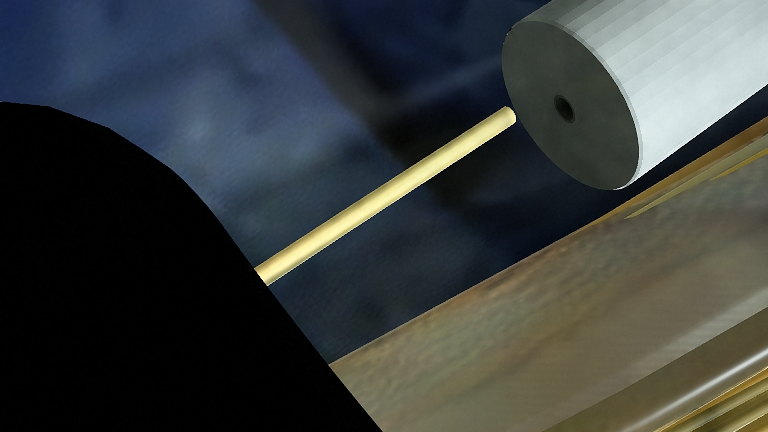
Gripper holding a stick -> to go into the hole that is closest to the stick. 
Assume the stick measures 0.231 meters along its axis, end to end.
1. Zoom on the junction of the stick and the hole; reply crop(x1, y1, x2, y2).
crop(400, 0, 620, 220)
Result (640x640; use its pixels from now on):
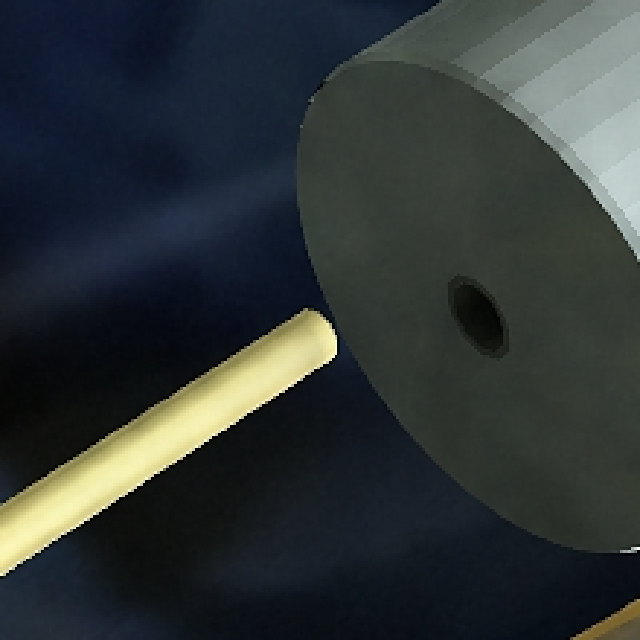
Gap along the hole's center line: 12.6 mm
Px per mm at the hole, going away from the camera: 7.3
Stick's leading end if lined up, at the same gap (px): (341, 410)
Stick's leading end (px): (318, 334)
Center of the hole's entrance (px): (478, 317)
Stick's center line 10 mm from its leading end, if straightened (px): (202, 411)

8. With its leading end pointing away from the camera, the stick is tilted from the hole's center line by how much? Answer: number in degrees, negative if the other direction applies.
5

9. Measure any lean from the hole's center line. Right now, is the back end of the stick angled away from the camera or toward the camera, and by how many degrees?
Toward the camera, 5 degrees

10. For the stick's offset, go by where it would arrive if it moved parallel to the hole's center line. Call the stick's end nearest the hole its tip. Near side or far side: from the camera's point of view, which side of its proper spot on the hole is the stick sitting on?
Near side
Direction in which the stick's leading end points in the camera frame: [0.79, -0.54, 0.29]
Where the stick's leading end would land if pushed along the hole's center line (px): (460, 239)
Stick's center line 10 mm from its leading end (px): (206, 409)
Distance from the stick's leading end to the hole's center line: 6.4 mm
